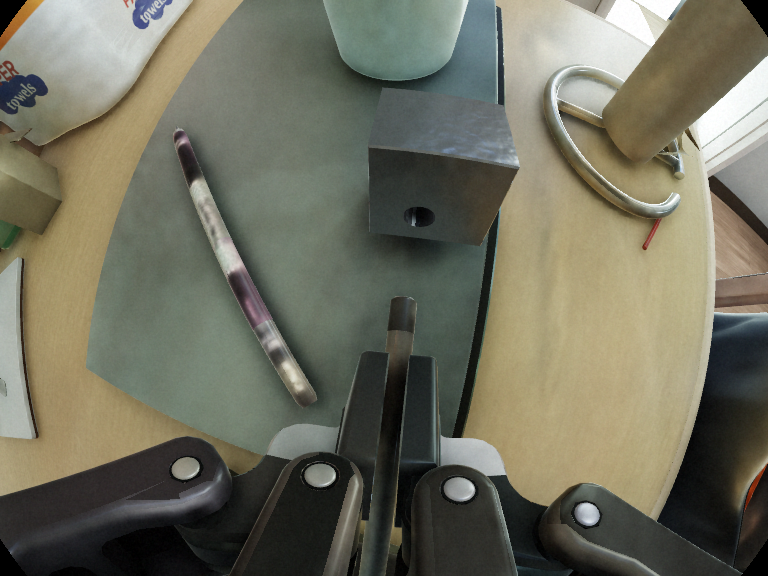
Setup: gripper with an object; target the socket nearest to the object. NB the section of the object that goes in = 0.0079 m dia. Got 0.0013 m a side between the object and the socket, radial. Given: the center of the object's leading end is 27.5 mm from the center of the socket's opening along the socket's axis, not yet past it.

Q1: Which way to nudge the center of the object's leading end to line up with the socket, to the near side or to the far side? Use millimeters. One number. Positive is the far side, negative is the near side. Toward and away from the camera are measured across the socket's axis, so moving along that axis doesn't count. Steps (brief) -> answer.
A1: Leading end at (403, 298), socket at (419, 217)
Gap along the axis ≈ 27.5 mm
Pushed straight in, it lands at (410, 224)
Its miss has a component of 7.8 px to the far side
Scale that way ≈ 1.84 px/mm
Offset = 7.8 / 1.84 = 4.2 mm
=> -4.2
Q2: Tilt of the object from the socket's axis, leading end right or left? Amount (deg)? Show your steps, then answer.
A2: Leading end at (403, 298)
50 mm back along its center line: (385, 470)
If it were straight, that would be at (384, 474)
The difference has a component of 0.1 px right
At about 3.74 px/mm, that's 0.1 / 3.74 = 0.0 mm
Its back end leans asin(0.0 / 50) = 0° that way
=> 0 deg
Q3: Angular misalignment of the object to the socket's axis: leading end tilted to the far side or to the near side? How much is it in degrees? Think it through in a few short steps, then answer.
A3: Leading end at (403, 298)
50 mm back along its center line: (385, 470)
If it were straight, that would be at (384, 474)
The difference has a component of 2.9 px to the far side
At about 0.49 px/mm, that's 2.9 / 0.49 = 5.9 mm
Its back end leans asin(5.9 / 50) = 7° that way, so its leading end points to the near side
=> near side, 7 deg
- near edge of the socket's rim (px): (420, 206)
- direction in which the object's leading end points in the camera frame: [0.11, -0.94, 0.32]
